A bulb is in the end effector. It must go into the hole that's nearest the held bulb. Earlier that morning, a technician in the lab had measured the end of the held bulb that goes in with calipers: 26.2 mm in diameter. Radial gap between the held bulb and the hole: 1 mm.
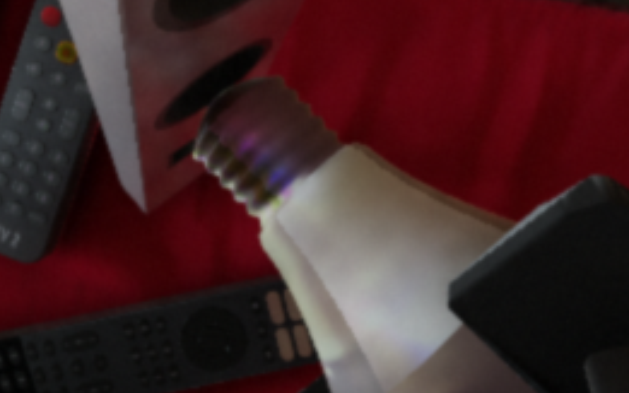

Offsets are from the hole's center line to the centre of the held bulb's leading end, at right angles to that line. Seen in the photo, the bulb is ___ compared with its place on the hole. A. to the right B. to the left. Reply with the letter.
B
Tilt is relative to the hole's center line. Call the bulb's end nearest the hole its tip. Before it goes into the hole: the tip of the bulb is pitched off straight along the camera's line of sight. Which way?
Away from the lens
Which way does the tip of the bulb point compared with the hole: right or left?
Left
